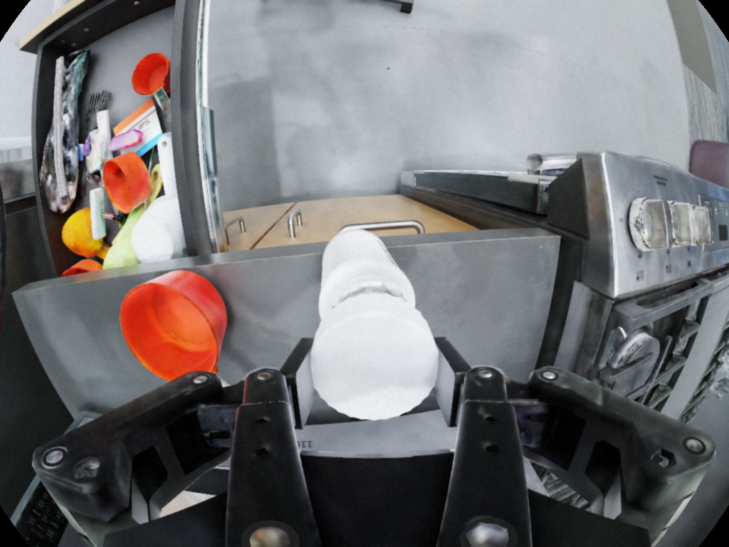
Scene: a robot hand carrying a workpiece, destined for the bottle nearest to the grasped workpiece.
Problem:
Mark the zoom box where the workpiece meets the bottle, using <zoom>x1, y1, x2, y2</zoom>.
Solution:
<zoom>290, 230, 490, 430</zoom>
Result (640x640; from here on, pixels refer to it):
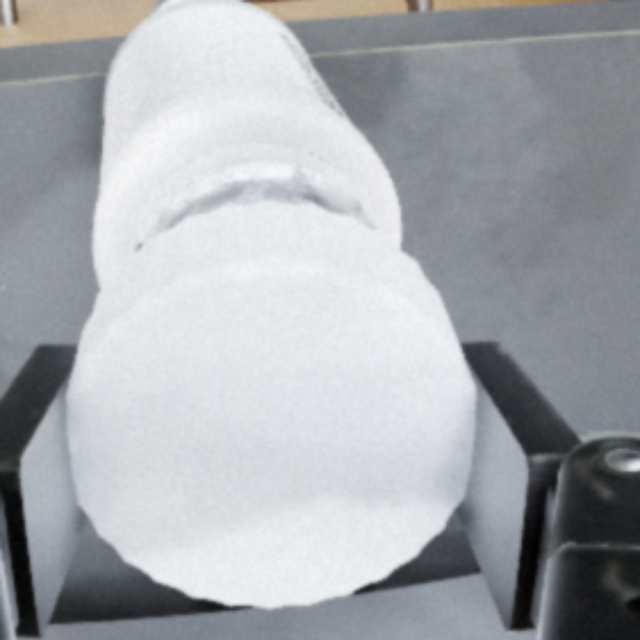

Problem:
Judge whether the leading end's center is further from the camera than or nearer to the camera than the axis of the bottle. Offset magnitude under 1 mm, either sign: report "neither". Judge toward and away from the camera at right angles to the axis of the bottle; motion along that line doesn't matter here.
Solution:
Further

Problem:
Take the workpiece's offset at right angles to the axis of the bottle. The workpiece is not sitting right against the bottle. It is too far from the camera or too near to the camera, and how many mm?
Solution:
Too far from the camera, by 1.4 mm.

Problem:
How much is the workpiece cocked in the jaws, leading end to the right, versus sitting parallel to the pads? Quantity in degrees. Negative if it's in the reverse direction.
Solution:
-1.1

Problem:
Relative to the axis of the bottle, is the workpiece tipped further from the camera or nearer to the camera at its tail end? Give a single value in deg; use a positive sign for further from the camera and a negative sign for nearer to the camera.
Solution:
-7.1

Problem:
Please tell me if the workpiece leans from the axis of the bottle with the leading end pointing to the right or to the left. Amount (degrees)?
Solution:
4.7 deg right
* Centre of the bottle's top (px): (261, 289)
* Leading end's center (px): (268, 379)
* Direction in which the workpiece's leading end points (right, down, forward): [0.00, -0.25, 0.97]
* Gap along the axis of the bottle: 21.9 mm
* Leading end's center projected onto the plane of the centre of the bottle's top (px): (249, 300)
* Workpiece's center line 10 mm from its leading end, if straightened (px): (278, 424)
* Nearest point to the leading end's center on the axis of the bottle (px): (282, 367)
